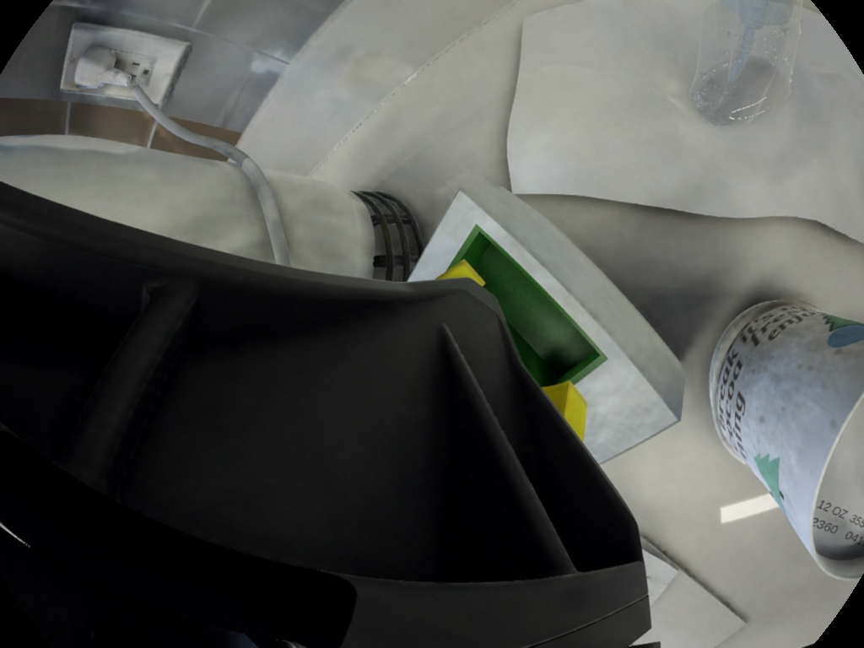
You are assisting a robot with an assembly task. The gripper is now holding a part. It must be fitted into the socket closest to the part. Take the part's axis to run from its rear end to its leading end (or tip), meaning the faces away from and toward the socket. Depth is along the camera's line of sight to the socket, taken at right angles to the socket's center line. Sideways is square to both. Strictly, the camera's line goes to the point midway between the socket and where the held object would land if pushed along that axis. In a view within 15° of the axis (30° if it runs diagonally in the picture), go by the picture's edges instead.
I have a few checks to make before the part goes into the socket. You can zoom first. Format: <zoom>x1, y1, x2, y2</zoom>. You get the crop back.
<zoom>370, 120, 740, 490</zoom>
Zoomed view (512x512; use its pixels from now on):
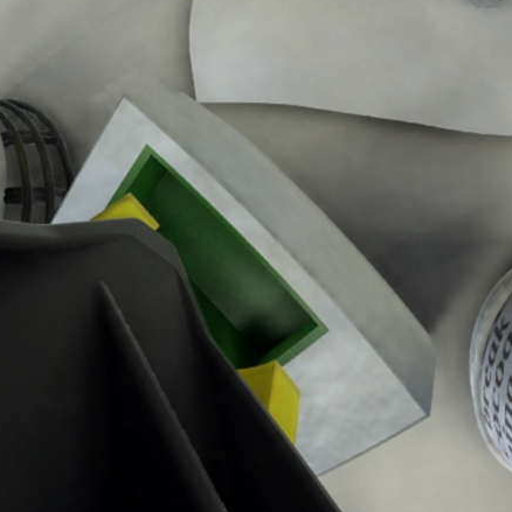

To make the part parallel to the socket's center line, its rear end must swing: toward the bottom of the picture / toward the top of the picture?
Up

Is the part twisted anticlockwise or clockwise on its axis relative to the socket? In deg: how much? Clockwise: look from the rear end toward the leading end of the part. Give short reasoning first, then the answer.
Across its leading end, its midline runs from (89, 233) to (251, 415)
Matched to the socket, that would run from (78, 245) to (264, 407)
So it's rolled about 8° clockwise
So: Clockwise, 8°

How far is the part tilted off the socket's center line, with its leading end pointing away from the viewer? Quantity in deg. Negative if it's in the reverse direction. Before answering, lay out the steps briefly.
Leading end at (174, 328)
10 mm back along its center line: (162, 348)
If it were straight, that would be at (152, 346)
The difference has a component of 6.0 px toward the viewer
At about 3.26 px/mm, that's 6.0 / 3.26 = 1.8 mm
Its rear end leans asin(1.8 / 10) = 10° that way, so its leading end points away from the viewer
So: 10

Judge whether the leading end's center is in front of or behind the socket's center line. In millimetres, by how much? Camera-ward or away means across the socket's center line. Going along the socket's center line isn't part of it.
In front, 1.2 mm

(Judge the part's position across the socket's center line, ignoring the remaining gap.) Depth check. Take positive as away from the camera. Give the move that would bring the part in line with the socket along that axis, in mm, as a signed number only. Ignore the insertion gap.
+1.2

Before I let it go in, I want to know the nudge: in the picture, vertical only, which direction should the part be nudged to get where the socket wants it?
Up

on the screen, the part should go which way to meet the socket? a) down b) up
b

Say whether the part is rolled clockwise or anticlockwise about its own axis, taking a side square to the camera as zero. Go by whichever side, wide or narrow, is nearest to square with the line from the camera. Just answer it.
Clockwise
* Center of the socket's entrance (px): (199, 274)
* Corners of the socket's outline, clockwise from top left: (151, 153), (318, 325), (238, 387), (98, 234)
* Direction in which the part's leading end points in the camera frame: [0.42, -0.37, 0.83]
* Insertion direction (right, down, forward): [0.64, -0.33, 0.69]
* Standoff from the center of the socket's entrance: 24.1 mm
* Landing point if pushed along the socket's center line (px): (217, 293)
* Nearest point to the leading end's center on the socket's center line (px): (153, 306)
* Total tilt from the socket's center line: 15°
